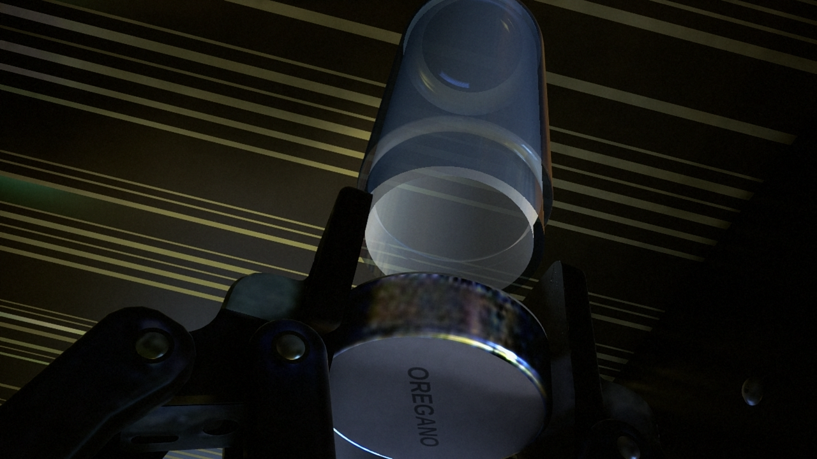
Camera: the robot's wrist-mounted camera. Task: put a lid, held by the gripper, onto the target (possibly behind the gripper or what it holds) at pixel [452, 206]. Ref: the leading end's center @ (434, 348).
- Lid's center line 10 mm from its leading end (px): (429, 392)
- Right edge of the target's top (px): (549, 218)
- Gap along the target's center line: 30.4 mm
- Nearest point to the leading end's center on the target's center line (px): (439, 310)
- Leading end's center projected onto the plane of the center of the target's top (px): (447, 244)
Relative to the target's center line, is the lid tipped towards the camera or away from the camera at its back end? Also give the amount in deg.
Away, 1°
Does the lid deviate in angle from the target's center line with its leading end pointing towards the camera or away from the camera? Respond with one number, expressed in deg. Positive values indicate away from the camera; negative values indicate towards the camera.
-1
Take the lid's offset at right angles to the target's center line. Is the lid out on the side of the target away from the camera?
Yes
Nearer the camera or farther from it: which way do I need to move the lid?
Nearer the camera.
